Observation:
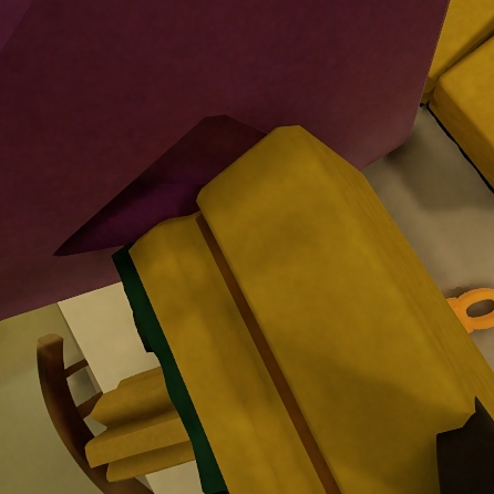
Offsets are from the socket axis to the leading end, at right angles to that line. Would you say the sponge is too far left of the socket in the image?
No

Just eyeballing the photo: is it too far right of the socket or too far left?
It's too far right.

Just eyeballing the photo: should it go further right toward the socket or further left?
It should go further left.

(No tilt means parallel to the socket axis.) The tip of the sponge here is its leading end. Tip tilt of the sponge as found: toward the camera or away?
As found, the tip is tilted 4.3° away from the camera.

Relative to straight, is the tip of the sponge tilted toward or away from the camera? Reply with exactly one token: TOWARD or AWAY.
AWAY

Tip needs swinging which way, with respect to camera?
Toward the camera.
